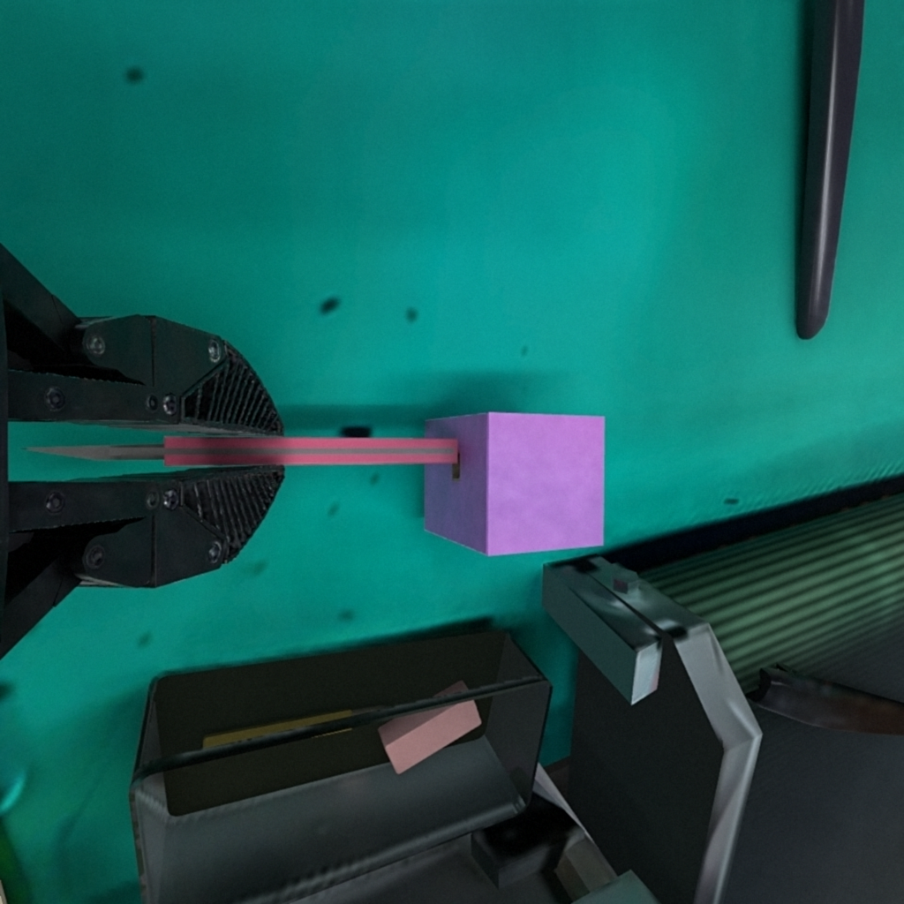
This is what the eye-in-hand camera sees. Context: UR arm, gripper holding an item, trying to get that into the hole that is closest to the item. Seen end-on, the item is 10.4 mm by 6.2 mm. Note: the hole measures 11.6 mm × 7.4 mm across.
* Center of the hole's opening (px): (456, 465)
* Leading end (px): (455, 450)
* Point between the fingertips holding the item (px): (251, 450)
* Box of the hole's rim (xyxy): [452, 452, 459, 479]
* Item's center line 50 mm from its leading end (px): (337, 451)
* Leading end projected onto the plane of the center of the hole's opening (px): (458, 450)

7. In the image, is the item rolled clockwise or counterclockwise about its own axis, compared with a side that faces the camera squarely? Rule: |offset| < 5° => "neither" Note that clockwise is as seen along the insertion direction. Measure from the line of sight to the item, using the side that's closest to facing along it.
neither

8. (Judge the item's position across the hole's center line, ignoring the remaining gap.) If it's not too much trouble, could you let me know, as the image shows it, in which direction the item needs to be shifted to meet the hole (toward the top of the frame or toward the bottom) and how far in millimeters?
Toward the bottom of the frame, 6.4 mm

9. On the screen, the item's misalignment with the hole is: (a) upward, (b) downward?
(a) upward

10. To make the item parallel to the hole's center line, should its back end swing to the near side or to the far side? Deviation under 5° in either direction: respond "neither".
neither

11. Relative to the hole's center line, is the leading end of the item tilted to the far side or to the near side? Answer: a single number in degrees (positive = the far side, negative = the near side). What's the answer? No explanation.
-3.1

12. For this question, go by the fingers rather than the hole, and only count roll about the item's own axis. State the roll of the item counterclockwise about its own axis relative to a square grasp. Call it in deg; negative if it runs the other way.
-1.4

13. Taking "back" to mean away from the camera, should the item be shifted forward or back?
back

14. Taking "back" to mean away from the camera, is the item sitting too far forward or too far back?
too far forward

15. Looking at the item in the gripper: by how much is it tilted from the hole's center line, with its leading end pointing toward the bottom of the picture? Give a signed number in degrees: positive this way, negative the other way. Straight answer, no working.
-0.3

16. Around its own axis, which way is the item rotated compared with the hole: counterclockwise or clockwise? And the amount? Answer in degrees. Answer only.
Clockwise, 0.7°
